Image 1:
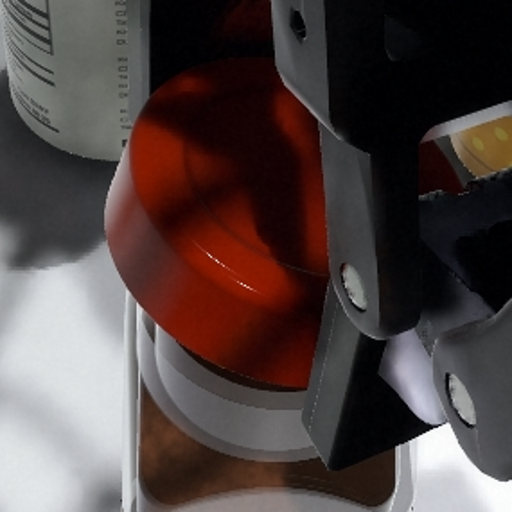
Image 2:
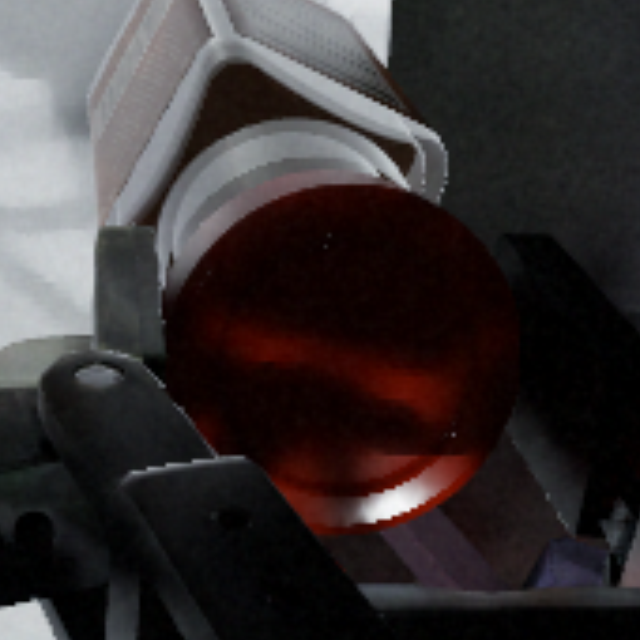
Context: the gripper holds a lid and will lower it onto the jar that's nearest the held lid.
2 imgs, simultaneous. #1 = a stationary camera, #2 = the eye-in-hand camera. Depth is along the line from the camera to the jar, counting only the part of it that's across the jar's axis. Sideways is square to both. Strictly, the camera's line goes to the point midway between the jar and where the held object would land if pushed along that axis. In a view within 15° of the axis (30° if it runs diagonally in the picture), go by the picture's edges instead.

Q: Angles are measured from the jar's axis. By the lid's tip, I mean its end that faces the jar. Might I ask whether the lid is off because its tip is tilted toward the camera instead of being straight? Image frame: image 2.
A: No
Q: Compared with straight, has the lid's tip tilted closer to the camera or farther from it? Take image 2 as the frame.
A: Farther from the camera.
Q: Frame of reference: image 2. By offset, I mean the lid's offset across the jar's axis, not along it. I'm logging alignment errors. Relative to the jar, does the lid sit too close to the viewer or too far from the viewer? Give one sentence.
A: It sits too far from the viewer.
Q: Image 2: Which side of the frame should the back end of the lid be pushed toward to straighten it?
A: Left
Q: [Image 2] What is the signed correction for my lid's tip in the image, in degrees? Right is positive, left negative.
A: 6°
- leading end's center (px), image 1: (275, 249)
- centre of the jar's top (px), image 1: (280, 285)
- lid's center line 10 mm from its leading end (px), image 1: (300, 197)
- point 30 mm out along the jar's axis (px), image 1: (299, 145)
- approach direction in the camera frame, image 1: [-0.12, 0.54, 0.83]
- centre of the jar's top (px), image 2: (303, 288)
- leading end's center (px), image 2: (322, 339)
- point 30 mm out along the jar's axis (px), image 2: (347, 405)
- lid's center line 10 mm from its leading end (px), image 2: (338, 358)
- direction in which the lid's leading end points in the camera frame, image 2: [-0.04, -0.18, 0.98]
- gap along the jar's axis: 11 mm
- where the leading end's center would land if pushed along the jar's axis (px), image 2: (308, 301)
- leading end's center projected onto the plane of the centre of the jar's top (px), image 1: (270, 295)
